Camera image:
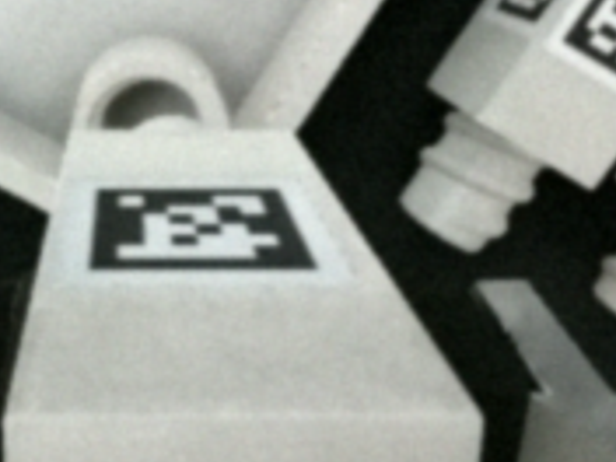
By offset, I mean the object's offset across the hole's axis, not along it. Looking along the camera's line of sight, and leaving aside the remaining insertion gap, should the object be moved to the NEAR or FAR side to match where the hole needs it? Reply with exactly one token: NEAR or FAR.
FAR
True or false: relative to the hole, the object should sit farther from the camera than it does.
True
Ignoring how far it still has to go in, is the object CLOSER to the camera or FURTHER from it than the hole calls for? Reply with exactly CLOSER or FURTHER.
CLOSER
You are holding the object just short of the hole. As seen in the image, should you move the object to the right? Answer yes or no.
No
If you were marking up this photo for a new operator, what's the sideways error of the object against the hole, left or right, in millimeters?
Right, 3.8 mm
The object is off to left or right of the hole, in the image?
Right
